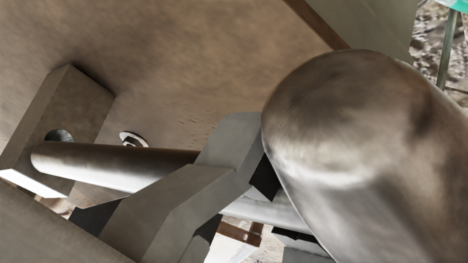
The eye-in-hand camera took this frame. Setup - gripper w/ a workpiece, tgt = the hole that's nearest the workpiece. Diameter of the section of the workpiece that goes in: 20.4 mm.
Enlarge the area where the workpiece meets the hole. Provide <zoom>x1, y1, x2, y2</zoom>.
<zoom>0, 70, 170, 240</zoom>
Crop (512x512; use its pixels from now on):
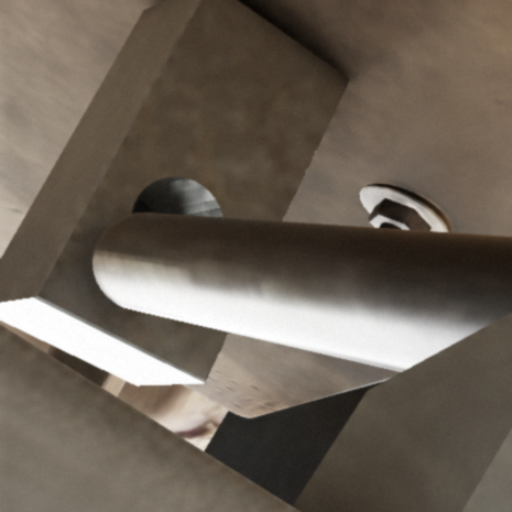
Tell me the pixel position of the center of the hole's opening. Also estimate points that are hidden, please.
(178, 223)
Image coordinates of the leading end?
(143, 261)
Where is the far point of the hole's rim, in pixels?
(223, 215)
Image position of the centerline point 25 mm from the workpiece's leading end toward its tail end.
(187, 267)
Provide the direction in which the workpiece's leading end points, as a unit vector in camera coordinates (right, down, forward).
[-0.65, -0.01, 0.76]
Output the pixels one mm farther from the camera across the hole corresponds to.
4.3
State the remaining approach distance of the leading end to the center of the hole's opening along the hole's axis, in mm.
17.1 mm
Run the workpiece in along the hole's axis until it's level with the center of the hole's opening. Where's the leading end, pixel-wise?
(107, 267)
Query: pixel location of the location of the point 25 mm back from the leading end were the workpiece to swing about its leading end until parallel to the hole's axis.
(201, 251)
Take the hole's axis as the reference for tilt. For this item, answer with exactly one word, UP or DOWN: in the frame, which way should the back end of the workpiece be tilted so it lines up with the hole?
UP
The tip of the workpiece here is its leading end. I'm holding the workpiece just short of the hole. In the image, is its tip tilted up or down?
Up
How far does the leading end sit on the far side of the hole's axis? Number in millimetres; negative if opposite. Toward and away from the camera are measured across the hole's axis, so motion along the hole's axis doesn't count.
-17.3
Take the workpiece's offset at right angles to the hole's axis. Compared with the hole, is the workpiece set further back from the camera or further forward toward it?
Further forward
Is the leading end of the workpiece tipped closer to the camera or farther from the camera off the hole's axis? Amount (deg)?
7 deg farther
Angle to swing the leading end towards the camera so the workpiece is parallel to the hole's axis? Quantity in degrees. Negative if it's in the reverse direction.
+7
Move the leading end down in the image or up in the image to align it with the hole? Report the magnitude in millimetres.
6.5 mm up
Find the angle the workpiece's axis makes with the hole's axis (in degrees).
9
